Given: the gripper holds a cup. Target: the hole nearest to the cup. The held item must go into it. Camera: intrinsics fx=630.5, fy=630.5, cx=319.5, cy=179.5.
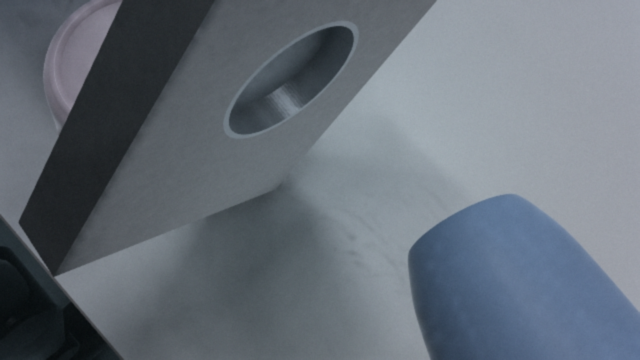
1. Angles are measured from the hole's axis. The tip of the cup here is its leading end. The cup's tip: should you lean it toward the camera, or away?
toward
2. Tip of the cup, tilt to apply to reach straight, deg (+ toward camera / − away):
15°
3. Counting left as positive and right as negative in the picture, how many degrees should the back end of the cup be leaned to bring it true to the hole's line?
-10°
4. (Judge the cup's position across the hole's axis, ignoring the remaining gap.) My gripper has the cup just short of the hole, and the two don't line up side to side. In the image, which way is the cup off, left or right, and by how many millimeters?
Right, 15 mm
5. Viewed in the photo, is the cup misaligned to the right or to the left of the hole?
Right
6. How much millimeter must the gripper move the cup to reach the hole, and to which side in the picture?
15 mm to the left
